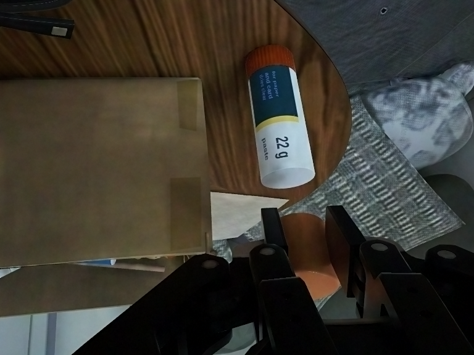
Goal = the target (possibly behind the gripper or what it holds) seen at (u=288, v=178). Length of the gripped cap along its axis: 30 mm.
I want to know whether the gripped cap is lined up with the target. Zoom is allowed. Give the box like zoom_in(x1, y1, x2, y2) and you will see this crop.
zoom_in(210, 140, 390, 320)
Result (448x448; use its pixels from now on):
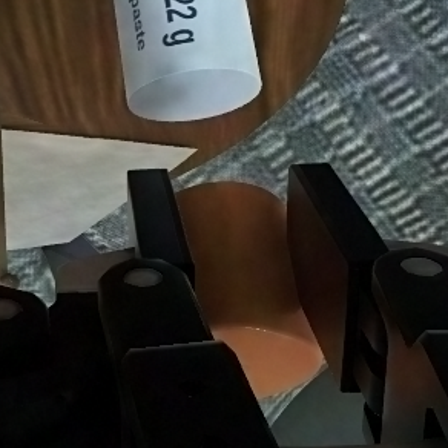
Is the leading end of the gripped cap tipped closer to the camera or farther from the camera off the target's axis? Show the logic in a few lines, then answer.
If it were straight, the gripped cap would be seen about 76° from end-on
It's seen about 54° from end-on
Its back end leans 76 - 54 = 22° closer to the camera, so its leading end points farther from the camera
So: Farther
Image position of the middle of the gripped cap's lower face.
(215, 227)
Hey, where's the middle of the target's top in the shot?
(194, 96)
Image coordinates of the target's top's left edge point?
(127, 107)
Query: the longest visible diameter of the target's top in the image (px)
135 px
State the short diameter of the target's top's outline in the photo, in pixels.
49 px
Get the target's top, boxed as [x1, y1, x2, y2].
[128, 68, 261, 121]
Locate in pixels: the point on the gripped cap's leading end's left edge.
(142, 237)
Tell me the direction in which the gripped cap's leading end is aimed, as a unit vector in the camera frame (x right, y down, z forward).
[-0.03, -0.71, 0.71]
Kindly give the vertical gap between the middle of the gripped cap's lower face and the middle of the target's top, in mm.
26.7 mm
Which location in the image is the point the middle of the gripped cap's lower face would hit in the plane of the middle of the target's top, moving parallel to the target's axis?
(194, 97)
